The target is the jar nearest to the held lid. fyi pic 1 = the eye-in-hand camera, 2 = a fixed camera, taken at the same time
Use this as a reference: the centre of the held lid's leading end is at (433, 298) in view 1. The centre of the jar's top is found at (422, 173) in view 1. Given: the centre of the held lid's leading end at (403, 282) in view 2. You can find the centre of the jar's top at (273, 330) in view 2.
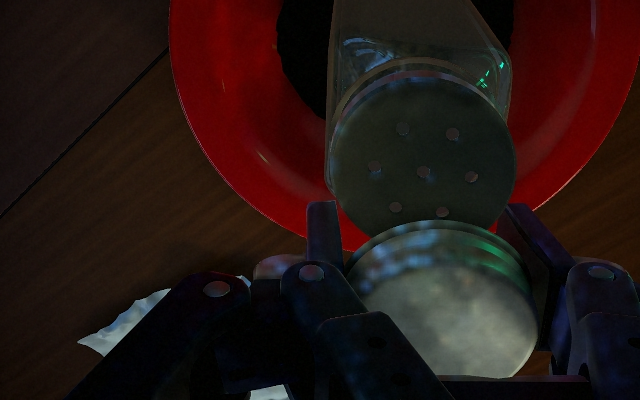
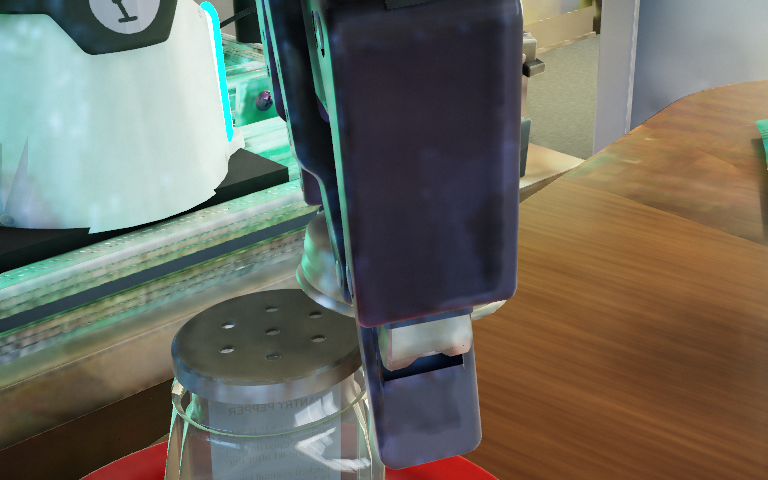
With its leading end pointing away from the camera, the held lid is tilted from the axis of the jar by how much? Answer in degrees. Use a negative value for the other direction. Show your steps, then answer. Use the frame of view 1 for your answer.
If it were straight, the held lid would be seen about 37° from end-on
It's seen about 46° from end-on
Its tail end leans 46 - 37 = 9° farther from the camera, so its leading end points closer to the camera
Answer: -9
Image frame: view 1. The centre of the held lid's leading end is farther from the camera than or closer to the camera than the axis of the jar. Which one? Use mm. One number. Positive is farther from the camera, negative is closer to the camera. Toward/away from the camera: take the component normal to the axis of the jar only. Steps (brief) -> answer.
View 1: leading end at (433, 298), jar at (422, 173)
View 2: leading end at (403, 282), jar at (273, 330)
Let g be the gap along the axis, d the offset away from view 1's camera, and s the offset to the right in view 1
s ≈ -4.5 mm
In view 1 it looks 28.6 mm out along the axis: 0.45 g + 0.89 d + 0.03 s = 28.6
In view 2 it looks 8.1 mm out along the axis: 0.88 g + 0.17 d + 0.44 s = 8.1
Solving: g = 5.8 mm, d = 29.4 mm
Answer: 29.4
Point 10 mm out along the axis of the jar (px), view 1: (428, 194)
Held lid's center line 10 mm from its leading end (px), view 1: (440, 331)
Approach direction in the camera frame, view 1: [0.02, -0.47, 0.88]
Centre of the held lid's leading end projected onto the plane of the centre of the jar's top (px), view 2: (403, 305)
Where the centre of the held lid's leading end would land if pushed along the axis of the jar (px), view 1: (430, 284)
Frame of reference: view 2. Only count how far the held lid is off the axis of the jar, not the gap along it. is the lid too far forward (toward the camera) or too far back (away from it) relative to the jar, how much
too far back, 8.5 mm
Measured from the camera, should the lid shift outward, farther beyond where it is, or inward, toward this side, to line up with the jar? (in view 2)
Inward
